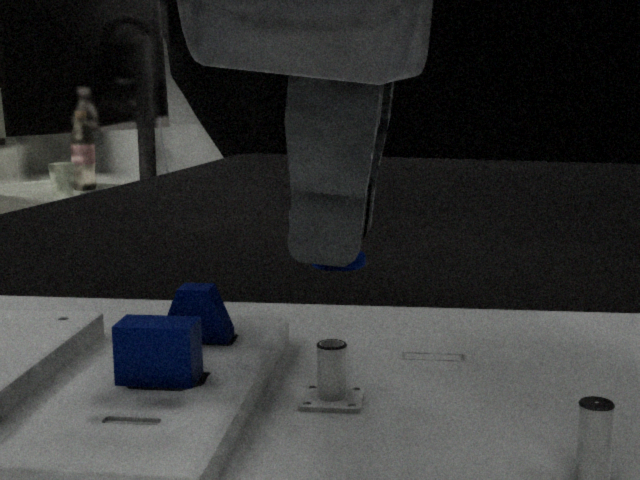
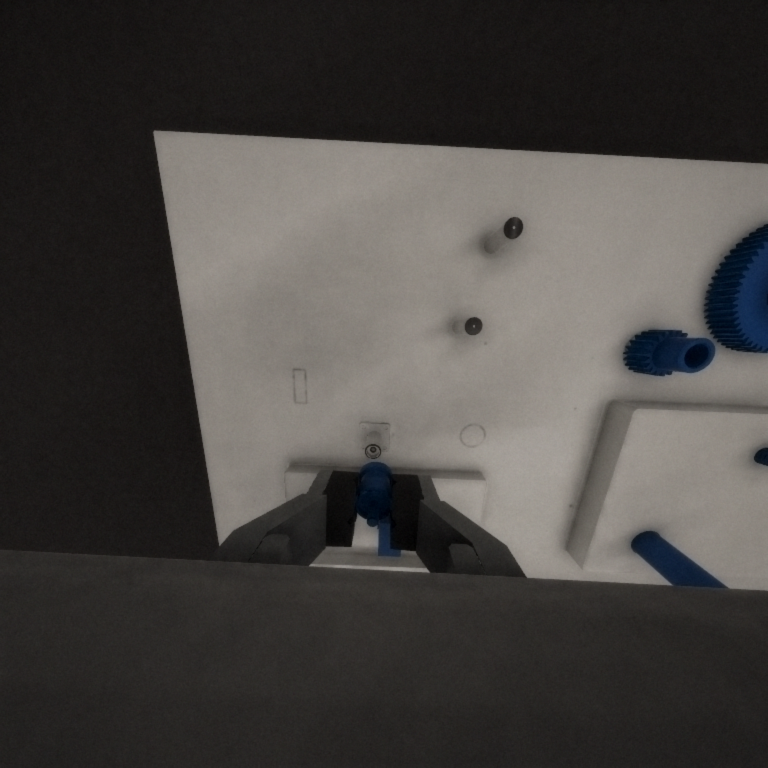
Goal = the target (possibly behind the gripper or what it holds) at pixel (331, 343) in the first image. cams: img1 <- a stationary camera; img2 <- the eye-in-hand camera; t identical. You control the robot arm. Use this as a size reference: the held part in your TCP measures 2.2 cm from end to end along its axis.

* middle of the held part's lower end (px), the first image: (338, 265)
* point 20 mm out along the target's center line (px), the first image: (331, 273)
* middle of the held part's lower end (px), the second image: (375, 476)
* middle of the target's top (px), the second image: (372, 452)
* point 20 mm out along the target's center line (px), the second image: (370, 477)
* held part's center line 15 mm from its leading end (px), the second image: (373, 504)
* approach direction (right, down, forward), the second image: [0.00, -0.23, 0.97]
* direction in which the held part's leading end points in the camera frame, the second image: [0.01, -0.23, 0.97]
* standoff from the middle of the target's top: 23 mm
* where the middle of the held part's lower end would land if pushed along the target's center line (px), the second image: (377, 448)
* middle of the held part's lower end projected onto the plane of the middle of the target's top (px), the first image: (338, 346)

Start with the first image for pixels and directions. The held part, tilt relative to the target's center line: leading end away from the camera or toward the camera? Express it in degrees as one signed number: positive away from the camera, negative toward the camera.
-1

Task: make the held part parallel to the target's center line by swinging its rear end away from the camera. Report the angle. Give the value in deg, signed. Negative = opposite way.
-1

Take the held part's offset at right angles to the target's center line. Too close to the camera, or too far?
Too close.

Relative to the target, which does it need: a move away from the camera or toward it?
away

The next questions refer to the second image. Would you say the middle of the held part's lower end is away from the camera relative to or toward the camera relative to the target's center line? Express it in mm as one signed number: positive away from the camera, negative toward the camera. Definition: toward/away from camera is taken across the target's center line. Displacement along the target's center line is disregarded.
-2

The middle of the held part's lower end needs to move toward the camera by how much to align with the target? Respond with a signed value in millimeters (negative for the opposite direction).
-2
